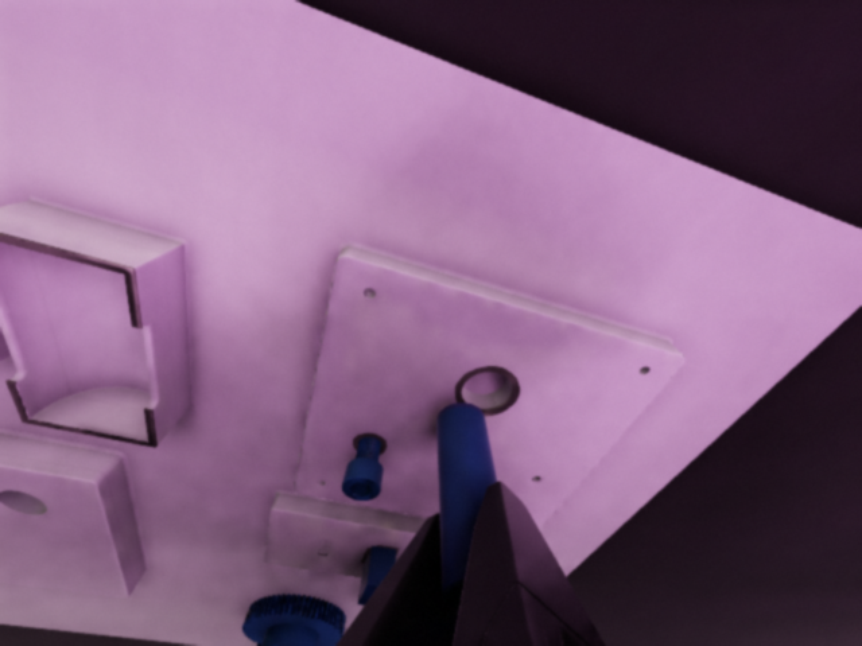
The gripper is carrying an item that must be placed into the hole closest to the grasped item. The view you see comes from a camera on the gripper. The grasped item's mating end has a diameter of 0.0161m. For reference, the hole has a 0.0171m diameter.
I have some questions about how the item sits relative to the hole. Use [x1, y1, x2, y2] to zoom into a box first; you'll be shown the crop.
[370, 350, 600, 580]
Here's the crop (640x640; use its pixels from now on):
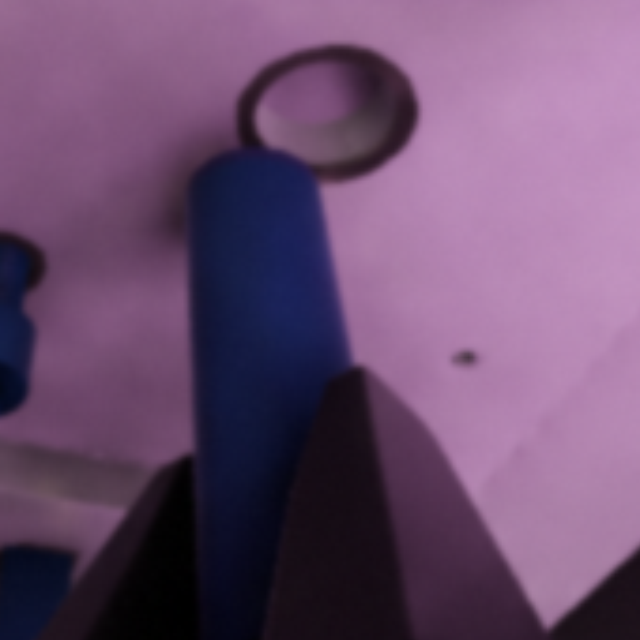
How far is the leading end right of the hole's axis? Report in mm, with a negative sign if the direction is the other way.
-10.1
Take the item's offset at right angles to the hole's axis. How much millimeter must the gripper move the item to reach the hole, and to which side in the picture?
10.1 mm to the right
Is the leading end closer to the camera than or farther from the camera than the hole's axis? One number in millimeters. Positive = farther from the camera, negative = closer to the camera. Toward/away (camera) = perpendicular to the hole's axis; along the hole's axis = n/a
5.4
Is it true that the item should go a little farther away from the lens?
No
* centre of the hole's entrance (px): (326, 117)
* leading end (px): (252, 193)
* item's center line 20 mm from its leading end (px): (268, 341)
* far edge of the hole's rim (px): (332, 168)
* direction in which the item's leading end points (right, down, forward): [-0.01, -0.51, 0.86]
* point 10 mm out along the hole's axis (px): (339, 178)
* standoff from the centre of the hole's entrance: 5.5 mm
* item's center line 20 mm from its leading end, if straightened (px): (266, 341)
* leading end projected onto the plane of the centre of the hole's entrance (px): (248, 160)
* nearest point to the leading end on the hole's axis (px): (333, 149)
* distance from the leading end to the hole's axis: 11.4 mm
